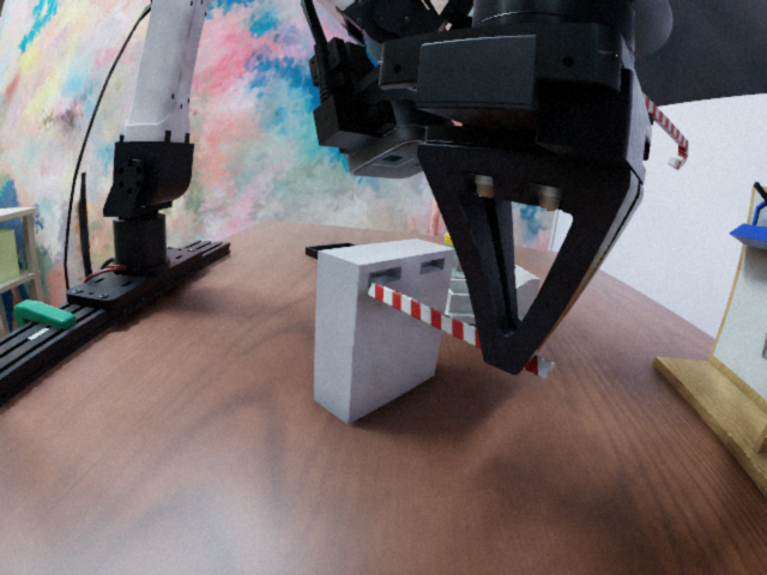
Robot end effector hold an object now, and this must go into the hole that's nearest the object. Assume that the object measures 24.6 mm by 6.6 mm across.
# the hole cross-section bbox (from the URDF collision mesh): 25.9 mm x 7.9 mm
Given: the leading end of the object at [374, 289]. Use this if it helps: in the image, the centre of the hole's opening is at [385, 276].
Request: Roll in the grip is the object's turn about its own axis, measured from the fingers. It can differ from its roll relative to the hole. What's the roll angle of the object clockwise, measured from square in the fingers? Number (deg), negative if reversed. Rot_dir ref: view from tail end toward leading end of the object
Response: +24
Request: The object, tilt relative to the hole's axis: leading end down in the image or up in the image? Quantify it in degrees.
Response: Up, 3°
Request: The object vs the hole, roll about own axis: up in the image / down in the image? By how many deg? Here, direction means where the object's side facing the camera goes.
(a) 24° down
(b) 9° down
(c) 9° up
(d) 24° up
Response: d
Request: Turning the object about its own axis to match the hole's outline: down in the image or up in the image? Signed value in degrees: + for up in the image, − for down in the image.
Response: -24
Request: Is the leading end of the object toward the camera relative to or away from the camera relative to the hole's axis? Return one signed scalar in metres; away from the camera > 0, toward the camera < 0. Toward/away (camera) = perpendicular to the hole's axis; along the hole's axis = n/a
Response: -0.0059
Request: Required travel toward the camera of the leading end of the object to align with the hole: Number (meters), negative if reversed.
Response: -0.0059
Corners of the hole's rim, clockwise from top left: [369, 272], [402, 266], [400, 279], [367, 287]
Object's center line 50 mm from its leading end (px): [455, 326]
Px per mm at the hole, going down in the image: 1.9
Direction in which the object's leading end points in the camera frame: [-0.71, -0.32, 0.62]
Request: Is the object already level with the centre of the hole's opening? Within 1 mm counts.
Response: Yes
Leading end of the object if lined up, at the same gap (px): [386, 276]
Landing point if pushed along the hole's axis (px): [373, 288]
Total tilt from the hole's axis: 3°
